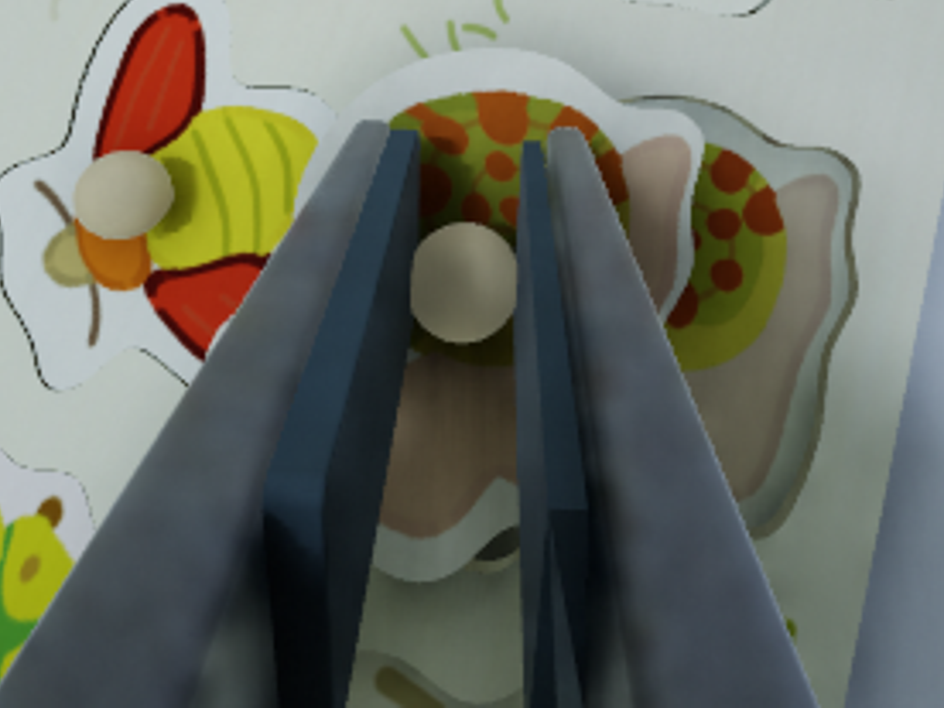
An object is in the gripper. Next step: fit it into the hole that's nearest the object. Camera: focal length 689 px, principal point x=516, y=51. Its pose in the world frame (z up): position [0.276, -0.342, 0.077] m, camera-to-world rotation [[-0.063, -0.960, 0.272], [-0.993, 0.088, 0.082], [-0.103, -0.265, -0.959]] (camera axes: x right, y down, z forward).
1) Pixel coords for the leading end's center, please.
x=451, y=318
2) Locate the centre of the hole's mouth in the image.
x=635, y=338
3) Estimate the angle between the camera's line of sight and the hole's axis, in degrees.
8
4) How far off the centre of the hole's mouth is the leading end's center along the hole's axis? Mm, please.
Hard to tell from nearly end-on: probably 11 to 22 mm. A side view would settle it.
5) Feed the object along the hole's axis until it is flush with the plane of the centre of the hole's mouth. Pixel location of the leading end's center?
x=468, y=309
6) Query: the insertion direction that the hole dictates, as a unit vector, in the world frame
[0.00, 0.00, -1.00]
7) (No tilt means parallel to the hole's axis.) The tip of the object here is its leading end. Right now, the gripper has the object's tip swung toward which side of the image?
Left
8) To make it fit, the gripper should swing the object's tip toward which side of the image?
Right
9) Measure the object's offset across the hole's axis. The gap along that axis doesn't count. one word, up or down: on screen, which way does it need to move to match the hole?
down
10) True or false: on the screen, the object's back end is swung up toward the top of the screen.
False
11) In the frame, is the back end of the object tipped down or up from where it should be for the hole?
down
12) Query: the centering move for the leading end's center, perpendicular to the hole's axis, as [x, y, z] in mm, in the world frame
[-4.9, -22.7, 0.0]
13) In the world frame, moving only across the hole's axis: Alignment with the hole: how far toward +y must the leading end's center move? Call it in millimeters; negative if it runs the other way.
-22.7
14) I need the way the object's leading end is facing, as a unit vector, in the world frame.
[0.12, 0.15, -0.98]
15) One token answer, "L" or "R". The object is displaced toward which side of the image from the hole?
L
